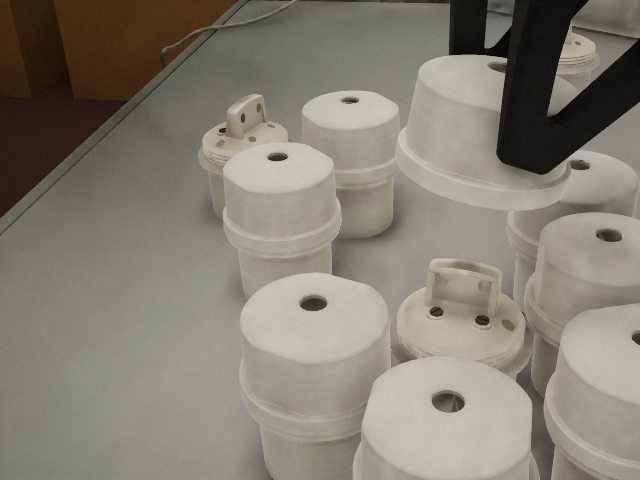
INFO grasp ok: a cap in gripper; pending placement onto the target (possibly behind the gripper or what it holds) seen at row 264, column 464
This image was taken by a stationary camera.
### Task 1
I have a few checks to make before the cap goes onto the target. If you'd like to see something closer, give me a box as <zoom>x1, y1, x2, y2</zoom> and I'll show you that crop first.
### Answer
<zoom>280, 70, 640, 430</zoom>
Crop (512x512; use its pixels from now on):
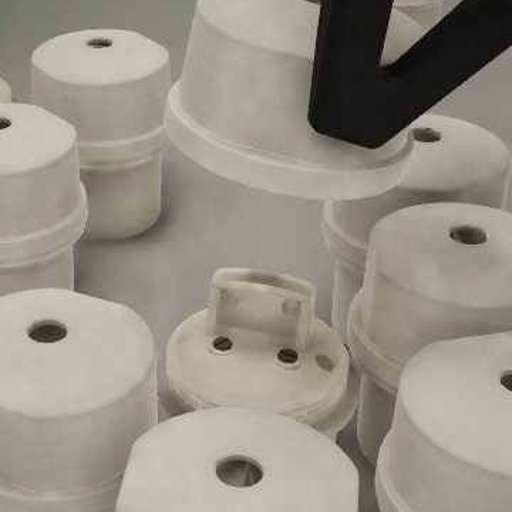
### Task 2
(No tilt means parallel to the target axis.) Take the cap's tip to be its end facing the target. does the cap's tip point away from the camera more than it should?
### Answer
no
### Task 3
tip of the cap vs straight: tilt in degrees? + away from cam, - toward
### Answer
-2.8°
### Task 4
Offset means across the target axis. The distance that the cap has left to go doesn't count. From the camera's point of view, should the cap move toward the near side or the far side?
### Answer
Toward the far side.
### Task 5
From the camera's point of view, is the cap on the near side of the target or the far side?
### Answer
The near side.
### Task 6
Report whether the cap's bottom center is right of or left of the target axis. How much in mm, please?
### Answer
right, 2.8 mm
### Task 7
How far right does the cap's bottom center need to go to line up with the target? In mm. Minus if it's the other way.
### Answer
-2.8
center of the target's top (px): (262, 276)
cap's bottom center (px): (283, 141)
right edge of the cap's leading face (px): (406, 164)
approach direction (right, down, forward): [0.04, 0.85, 0.52]
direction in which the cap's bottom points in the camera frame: [-0.12, 0.85, 0.50]
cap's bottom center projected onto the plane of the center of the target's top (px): (273, 299)
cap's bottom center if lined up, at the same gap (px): (271, 122)
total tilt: 9.5 degrees
